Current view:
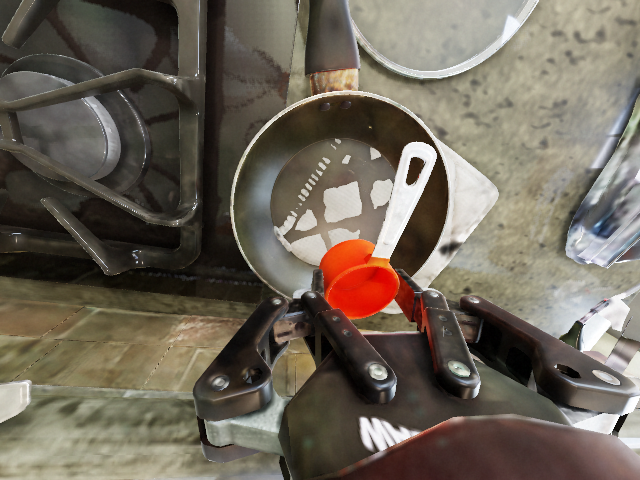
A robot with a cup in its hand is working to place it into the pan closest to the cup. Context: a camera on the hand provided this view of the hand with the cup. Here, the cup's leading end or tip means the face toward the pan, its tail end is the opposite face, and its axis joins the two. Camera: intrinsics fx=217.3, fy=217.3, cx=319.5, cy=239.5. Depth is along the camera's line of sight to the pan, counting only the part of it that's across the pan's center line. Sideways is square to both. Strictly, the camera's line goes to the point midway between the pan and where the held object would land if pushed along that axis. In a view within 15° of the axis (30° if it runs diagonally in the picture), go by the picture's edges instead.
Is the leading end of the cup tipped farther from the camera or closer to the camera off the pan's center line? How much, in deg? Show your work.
Leading end at (349, 264)
30 mm back along its center line: (361, 292)
If it were straight, that would be at (359, 285)
The difference has a component of 7.7 px farther from the camera
At about 1.2 px/mm, that's 7.7 / 1.2 = 6.4 mm
Its tail end leans asin(6.4 / 30) = 12° that way, so its leading end points closer to the camera
Final answer: closer, 12 degrees

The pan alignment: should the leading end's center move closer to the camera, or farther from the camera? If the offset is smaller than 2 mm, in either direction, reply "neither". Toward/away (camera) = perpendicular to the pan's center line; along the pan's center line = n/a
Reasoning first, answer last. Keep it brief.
Leading end at (349, 264), pan at (344, 219)
Gap along the axis ≈ 35.9 mm
Pushed straight in, it lands at (341, 247)
Its miss has a component of 23.0 px farther from the camera
Scale that way ≈ 0.98 px/mm
Offset = 23.0 / 0.98 = 23.5 mm
Final answer: closer

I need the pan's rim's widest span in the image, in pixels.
221 px

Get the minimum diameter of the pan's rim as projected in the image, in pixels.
206 px
